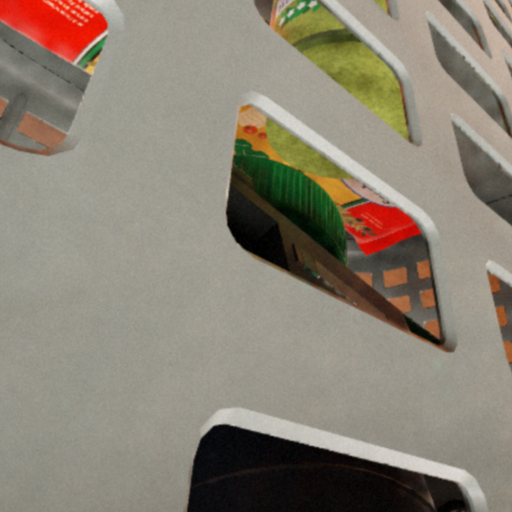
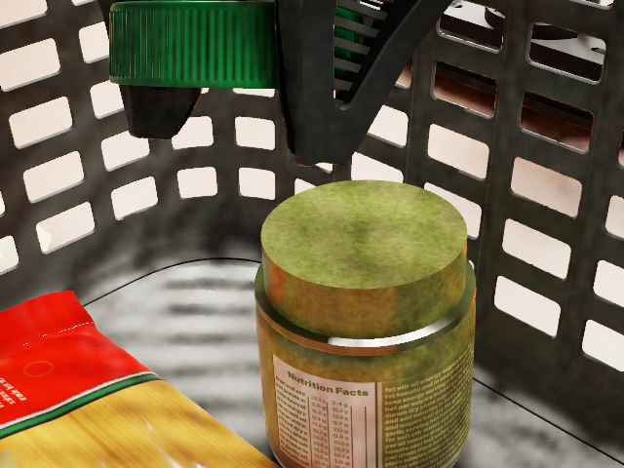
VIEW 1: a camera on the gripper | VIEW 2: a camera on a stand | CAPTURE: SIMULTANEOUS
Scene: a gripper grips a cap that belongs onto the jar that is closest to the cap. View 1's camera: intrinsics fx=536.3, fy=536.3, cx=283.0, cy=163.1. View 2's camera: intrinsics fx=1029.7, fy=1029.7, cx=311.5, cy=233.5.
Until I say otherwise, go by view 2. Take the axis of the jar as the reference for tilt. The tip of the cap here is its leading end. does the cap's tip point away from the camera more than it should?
no

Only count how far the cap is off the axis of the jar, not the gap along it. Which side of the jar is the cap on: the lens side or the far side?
the far side

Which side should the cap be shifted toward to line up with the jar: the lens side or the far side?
the lens side

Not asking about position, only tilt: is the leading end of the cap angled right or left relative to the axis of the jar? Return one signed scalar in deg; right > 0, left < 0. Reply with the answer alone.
-3
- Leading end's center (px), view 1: (241, 242)
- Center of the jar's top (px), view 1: (345, 134)
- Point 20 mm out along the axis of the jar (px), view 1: (344, 178)
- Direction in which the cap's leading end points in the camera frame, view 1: [0.02, -0.54, 0.84]
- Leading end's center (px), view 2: (237, 83)
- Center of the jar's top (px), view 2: (363, 229)
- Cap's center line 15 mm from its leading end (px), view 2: (237, 25)
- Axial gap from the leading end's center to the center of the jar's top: 47.2 mm
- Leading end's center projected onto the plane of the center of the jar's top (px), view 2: (250, 232)
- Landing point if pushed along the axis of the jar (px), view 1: (257, 129)
